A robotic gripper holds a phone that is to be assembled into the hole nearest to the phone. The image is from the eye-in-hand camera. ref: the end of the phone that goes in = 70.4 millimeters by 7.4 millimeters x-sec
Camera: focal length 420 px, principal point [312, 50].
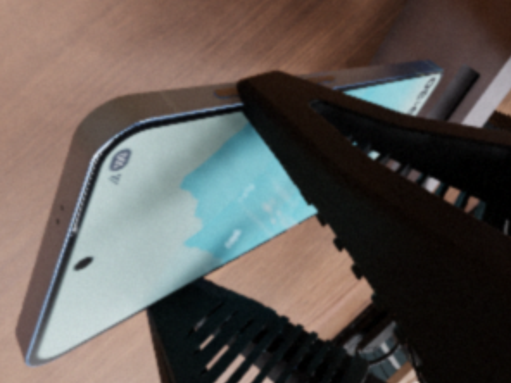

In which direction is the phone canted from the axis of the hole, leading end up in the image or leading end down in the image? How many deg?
up, 8°

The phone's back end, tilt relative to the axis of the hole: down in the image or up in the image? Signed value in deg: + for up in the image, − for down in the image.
-8

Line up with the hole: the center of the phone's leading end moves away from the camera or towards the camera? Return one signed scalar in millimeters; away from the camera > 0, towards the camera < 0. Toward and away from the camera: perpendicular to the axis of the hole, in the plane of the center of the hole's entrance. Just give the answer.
1.0

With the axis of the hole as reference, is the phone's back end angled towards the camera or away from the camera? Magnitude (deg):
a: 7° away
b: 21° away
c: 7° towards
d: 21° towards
c

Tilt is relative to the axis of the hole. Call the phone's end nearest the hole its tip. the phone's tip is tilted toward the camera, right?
no
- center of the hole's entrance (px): [430, 127]
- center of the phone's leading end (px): [400, 125]
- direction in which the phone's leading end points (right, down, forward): [0.61, -0.02, 0.79]
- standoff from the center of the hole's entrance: 27.7 mm
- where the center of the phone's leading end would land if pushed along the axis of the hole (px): [432, 124]
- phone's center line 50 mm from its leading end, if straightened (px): [324, 128]
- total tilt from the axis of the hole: 11°
